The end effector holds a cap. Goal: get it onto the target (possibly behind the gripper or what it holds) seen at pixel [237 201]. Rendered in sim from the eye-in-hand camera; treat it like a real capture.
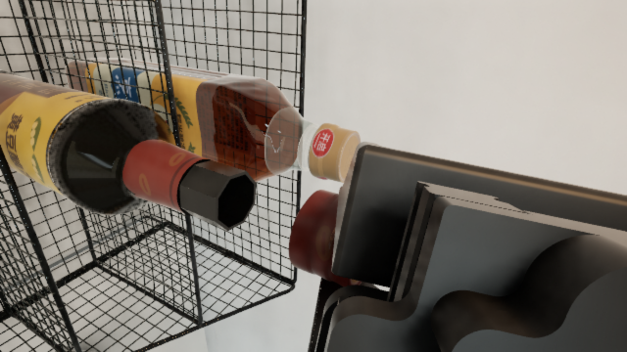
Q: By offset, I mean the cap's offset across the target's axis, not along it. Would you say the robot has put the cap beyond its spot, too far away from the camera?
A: Yes
